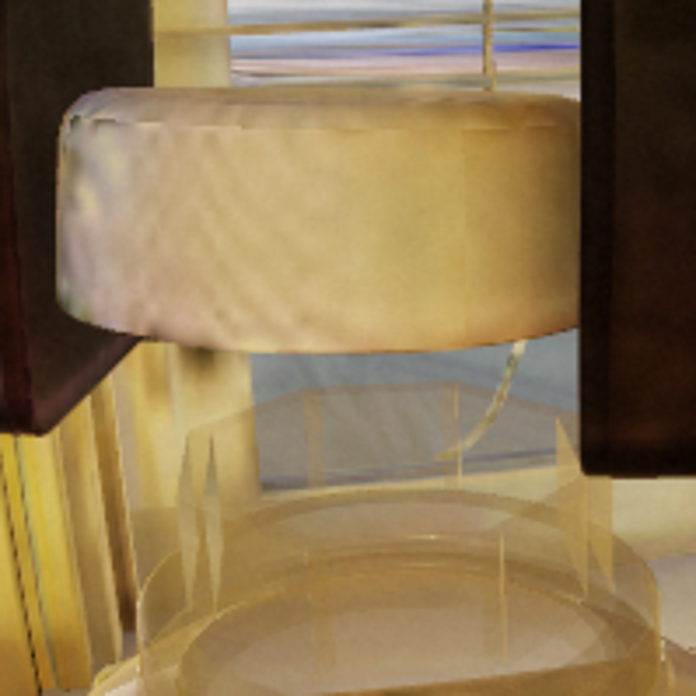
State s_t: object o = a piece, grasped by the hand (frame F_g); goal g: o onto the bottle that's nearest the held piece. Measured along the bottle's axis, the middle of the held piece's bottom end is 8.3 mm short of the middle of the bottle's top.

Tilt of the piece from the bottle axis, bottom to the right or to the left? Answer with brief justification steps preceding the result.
Bottom at (334, 302)
10 mm back along its center line: (333, 113)
If it were straight, that would be at (326, 116)
The difference has a component of 6.3 px to the right
At about 19.18 px/mm, that's 6.3 / 19.18 = 0.3 mm
Its tail end leans asin(0.3 / 10) = 2° that way, so its bottom points to the left
Answer: left
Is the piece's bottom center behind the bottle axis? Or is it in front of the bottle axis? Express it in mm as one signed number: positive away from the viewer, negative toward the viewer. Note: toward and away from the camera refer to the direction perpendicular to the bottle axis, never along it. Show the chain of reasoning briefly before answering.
Bottom at (334, 302), bottle at (391, 455)
Gap along the axis ≈ 8.3 mm
Pushed straight on, it lands at (341, 446)
Its miss has a component of 10.5 px away from the viewer
Scale that way ≈ 7.16 px/mm
Offset = 10.5 / 7.16 = 1.5 mm
Answer: 1.5
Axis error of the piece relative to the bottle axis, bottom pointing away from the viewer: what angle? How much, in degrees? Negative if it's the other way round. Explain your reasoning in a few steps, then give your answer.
Bottom at (334, 302)
10 mm back along its center line: (333, 113)
If it were straight, that would be at (326, 116)
The difference has a component of 4.7 px away from the viewer
At about 3.43 px/mm, that's 4.7 / 3.43 = 1.4 mm
Its tail end leans asin(1.4 / 10) = 8° that way, so its bottom points toward the viewer
Answer: -8
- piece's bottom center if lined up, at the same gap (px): (384, 309)
